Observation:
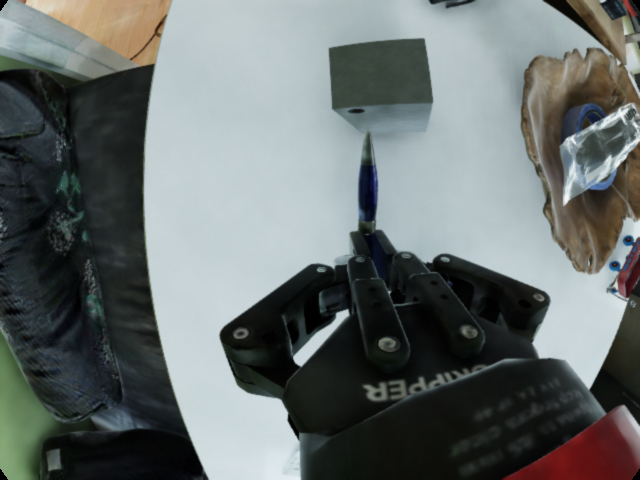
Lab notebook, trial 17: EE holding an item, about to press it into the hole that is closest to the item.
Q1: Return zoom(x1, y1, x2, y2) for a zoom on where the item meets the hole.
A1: zoom(300, 70, 410, 180)
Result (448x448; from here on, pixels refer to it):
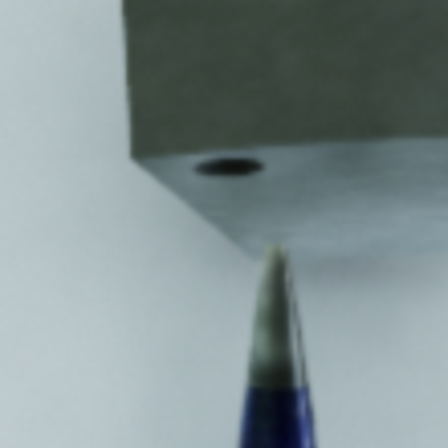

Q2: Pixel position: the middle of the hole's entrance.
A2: (228, 167)

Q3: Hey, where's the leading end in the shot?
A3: (275, 244)

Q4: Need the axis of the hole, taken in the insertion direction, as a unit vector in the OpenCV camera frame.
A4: [-0.04, -0.98, -0.21]

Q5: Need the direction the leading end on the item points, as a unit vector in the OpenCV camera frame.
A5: [-0.05, -0.90, -0.43]

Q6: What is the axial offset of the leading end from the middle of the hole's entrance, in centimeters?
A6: 1.0 cm

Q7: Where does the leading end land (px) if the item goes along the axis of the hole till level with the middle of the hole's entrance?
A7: (270, 169)

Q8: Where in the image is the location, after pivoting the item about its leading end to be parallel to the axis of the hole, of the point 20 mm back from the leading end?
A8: (282, 393)

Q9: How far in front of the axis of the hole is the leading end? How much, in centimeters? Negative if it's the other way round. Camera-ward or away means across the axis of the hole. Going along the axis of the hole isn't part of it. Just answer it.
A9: -0.2

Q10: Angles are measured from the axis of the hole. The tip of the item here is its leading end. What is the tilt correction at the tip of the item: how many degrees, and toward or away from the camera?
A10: 13° away from the camera

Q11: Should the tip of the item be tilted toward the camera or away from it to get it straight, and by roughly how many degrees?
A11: Away from the camera, 13°
